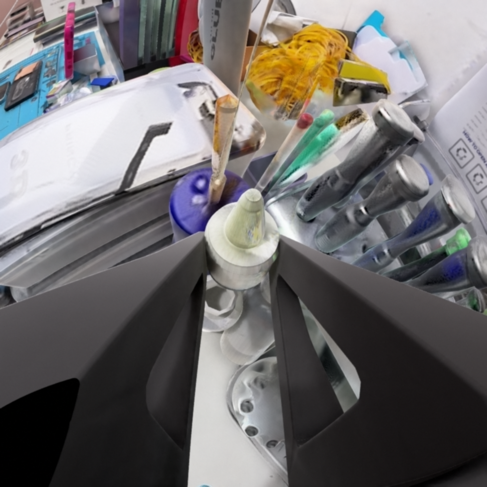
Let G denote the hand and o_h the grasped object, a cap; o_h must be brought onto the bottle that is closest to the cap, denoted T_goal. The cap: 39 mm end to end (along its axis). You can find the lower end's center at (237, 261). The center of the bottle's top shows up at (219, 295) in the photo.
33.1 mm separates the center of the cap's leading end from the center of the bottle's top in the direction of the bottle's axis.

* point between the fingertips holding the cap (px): (239, 249)
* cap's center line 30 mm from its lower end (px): (245, 215)
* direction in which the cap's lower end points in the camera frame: [-0.09, 0.44, 0.89]
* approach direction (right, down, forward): [-0.18, 0.33, 0.93]
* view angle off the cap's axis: 23°
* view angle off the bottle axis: 9°
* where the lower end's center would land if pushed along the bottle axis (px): (226, 278)
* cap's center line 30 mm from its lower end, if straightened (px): (256, 228)

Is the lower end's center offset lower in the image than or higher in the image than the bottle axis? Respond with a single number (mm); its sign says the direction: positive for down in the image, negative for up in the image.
-8.2

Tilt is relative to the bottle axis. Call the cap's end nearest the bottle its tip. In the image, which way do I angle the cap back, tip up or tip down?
Tip up

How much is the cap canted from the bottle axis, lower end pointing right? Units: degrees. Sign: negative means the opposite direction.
5

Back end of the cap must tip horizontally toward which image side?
Right
